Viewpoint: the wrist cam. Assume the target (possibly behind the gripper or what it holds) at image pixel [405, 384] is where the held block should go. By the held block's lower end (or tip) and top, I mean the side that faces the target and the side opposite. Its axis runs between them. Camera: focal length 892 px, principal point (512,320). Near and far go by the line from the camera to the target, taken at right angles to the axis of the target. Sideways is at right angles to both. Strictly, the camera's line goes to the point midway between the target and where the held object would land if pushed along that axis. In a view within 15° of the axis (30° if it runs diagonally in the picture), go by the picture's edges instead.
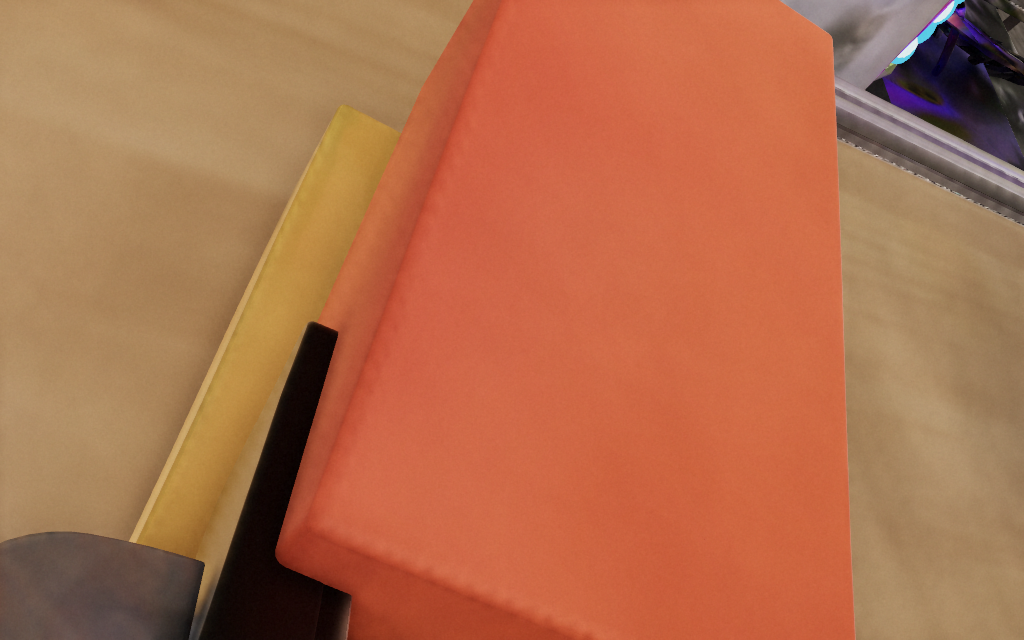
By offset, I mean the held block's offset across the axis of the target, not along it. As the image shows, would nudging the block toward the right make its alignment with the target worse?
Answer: Yes

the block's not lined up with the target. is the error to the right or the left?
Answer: to the right

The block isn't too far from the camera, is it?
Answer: Yes, it is.

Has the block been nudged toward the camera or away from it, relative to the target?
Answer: Away from it

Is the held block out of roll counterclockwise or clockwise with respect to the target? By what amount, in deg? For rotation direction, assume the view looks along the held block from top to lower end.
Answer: 2° clockwise

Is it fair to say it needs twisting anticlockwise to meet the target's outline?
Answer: Yes

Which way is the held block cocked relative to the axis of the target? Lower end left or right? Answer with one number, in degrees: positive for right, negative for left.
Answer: 1

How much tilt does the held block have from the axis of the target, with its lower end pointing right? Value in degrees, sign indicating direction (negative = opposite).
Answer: 1

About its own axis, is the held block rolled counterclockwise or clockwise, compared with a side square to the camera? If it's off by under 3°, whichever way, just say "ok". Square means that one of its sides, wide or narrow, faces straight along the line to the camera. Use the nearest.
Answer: Counterclockwise
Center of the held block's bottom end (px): (474,379)
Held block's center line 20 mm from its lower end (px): (567,286)
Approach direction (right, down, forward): [-0.48, 0.48, 0.73]
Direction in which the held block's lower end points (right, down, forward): [-0.47, 0.49, 0.74]
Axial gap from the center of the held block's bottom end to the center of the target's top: 3 mm
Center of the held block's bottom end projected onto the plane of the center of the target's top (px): (461,392)
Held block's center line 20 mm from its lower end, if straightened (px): (570,288)
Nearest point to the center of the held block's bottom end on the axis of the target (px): (417,371)
